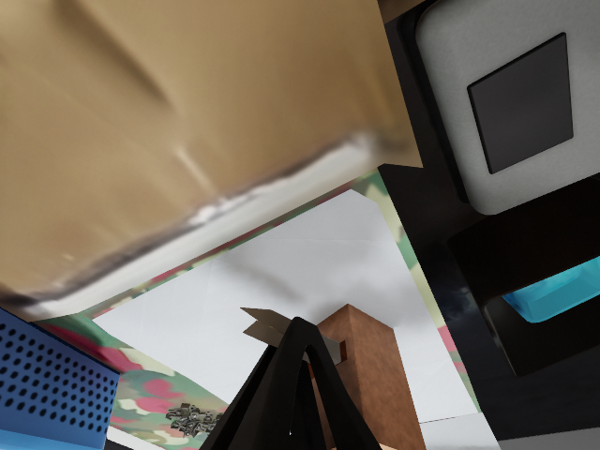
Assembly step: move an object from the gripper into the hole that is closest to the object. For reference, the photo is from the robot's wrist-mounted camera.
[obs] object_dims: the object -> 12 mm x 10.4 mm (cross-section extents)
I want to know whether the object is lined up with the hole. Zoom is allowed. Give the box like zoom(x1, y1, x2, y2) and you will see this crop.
zoom(240, 280, 380, 420)
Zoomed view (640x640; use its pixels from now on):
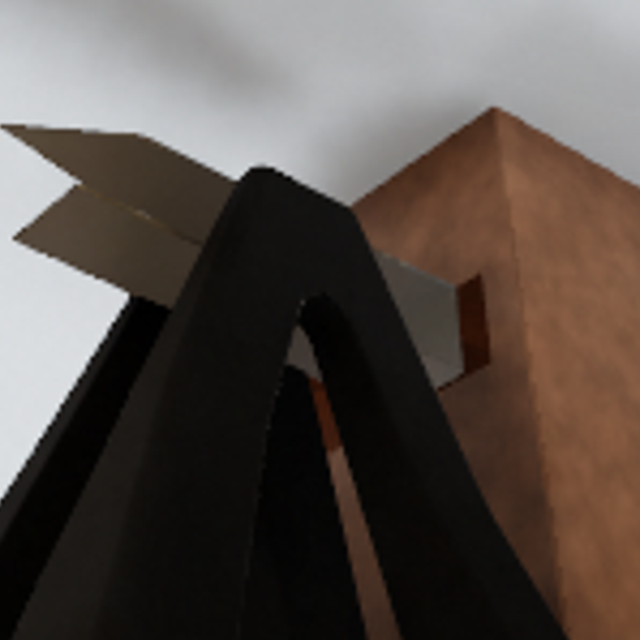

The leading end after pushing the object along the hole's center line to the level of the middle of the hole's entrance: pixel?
x=467, y=369

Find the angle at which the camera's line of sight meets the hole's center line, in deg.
51 deg

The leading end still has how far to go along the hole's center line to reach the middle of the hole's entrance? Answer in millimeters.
6.7 mm

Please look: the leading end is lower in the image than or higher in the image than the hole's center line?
lower

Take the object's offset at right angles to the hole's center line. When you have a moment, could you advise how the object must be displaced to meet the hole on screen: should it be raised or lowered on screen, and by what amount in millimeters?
Raised, 2.4 mm

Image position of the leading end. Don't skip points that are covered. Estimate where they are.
x=425, y=350

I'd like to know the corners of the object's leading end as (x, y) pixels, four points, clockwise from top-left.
x=389, y=328, x=456, y=286, x=465, y=374, x=393, y=414

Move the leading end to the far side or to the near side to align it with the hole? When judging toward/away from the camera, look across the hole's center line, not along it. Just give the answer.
far side

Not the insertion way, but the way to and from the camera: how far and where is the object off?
5.0 mm too close to the camera

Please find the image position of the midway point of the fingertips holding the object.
x=261, y=216

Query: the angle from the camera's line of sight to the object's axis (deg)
52 deg

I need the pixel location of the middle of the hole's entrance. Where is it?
x=449, y=337

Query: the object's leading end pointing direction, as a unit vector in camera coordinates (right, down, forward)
[0.79, 0.51, 0.35]

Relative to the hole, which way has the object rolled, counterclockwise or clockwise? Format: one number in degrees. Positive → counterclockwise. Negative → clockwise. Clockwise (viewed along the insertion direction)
0

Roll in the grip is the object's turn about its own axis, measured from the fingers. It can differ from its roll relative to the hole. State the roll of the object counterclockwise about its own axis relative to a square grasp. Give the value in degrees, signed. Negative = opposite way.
0

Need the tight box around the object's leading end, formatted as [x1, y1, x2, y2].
[389, 286, 465, 414]

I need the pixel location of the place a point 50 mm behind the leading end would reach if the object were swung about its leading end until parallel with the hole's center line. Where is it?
x=63, y=181
